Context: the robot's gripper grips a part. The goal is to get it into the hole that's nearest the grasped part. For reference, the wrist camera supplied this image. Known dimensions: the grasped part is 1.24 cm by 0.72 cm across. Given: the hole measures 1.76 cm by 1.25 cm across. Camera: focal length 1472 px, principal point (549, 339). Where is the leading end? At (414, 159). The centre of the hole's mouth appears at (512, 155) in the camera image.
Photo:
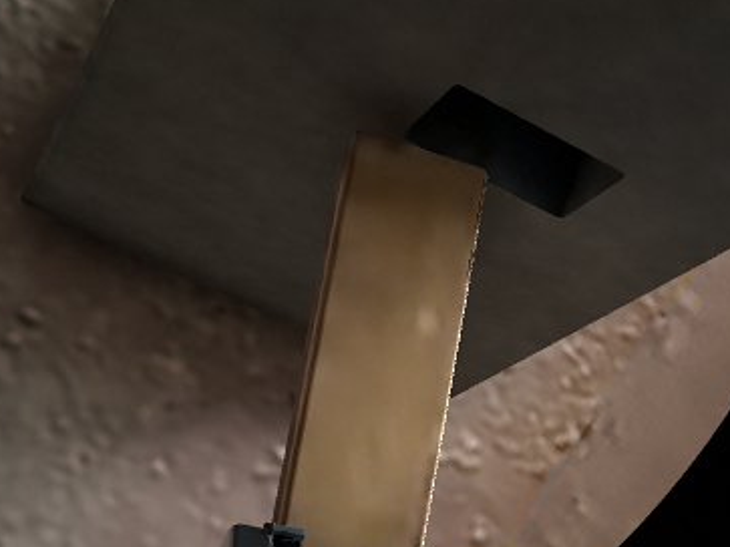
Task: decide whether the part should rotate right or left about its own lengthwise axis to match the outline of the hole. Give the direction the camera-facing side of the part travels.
right

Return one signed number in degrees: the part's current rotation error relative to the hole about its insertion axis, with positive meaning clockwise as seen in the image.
-8

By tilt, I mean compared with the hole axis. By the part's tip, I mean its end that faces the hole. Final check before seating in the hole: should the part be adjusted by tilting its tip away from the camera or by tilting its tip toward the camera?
It should be adjusted by tilting its tip 4° away from the camera.

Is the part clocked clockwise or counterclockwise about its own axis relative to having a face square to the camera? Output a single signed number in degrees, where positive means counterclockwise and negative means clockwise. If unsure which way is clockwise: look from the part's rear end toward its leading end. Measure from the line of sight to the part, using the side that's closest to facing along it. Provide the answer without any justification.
-10

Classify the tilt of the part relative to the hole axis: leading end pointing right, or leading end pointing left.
left

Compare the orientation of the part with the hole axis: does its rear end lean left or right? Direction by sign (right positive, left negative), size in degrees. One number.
9

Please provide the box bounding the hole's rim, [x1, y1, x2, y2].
[400, 82, 627, 220]

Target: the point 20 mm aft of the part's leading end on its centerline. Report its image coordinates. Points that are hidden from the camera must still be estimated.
(378, 368)

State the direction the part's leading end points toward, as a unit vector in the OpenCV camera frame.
[0.13, -0.94, 0.31]

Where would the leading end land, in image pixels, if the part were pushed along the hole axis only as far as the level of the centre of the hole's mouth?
(423, 134)

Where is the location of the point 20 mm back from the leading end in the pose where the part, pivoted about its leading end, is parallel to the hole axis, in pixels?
(343, 354)
